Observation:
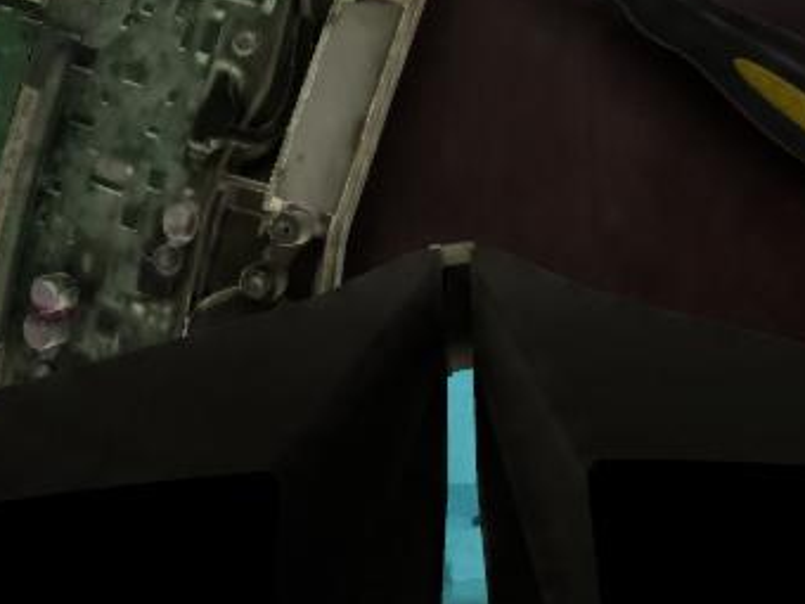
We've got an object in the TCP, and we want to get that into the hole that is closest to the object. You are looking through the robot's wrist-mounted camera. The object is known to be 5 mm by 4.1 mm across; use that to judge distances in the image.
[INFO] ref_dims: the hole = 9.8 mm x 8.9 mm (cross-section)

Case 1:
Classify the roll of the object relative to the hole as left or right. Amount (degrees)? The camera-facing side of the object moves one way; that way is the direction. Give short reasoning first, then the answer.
Across its leading end, its midline runs from (439, 366) to (478, 359)
Matched to the hole, that would run from (439, 364) to (479, 362)
So it's rolled about 11° right
Answer: Right, 11°

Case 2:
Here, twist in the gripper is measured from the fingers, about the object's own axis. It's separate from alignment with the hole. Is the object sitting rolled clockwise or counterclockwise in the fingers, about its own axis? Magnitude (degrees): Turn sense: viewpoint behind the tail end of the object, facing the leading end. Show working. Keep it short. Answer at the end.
Across its leading end, its midline runs from (439, 366) to (478, 359)
Square in the fingers, that would run from (439, 363) to (479, 362)
So it's rolled about 12° counterclockwise
Answer: Counterclockwise, 12°

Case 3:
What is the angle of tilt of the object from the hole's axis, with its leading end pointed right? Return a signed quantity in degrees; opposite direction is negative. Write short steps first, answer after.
Leading end at (459, 363)
10 mm back along its center line: (457, 305)
If it were straight, that would be at (455, 303)
The difference has a component of 1.4 px right
At about 8.7 px/mm, that's 1.4 / 8.7 = 0.2 mm
Its tail end leans asin(0.2 / 10) = 1° that way, so its leading end points left
Answer: -1

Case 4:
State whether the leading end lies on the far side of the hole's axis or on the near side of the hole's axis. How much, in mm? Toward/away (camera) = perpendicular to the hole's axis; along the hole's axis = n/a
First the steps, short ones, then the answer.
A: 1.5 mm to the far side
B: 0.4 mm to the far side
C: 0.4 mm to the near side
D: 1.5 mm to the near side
Leading end at (459, 363), hole at (468, 505)
Gap along the axis ≈ 31.1 mm
Pushed straight in, it lands at (467, 497)
Its miss has a component of 7.9 px to the far side
Scale that way ≈ 5.26 px/mm
Offset = 7.9 / 5.26 = 1.5 mm
Answer: A

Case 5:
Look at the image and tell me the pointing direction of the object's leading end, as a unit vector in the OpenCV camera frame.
[0.02, 0.83, 0.56]

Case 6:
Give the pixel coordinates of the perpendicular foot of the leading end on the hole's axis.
(459, 371)
